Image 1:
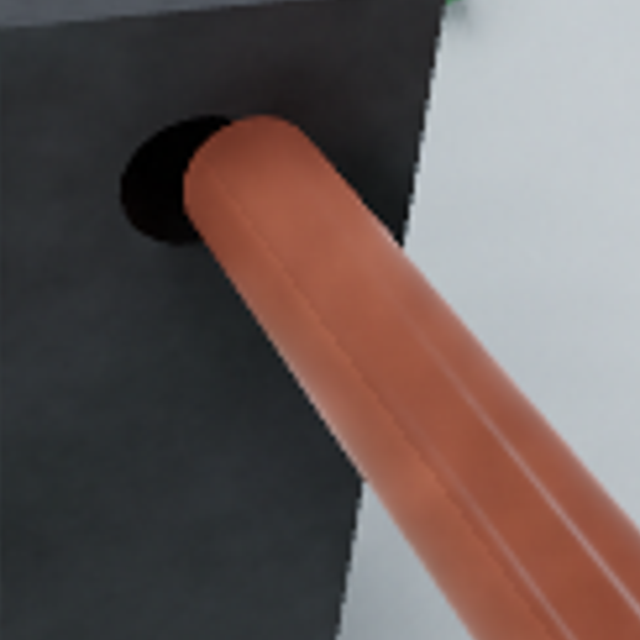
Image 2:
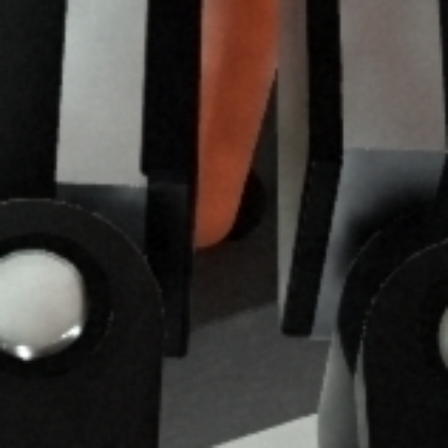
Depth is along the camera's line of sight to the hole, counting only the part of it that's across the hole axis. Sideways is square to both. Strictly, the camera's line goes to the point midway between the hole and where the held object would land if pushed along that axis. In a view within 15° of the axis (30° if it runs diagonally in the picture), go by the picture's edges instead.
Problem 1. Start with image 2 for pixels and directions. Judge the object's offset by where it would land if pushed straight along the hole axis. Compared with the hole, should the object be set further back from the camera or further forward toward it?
Further back

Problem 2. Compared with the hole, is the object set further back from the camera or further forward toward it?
Further forward

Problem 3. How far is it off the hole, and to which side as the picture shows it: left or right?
2.2 mm to the left

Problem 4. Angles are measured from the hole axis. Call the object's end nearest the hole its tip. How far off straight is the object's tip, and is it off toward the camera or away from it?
8°, away from the camera

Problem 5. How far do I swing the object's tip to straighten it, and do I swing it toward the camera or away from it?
8°, toward the camera
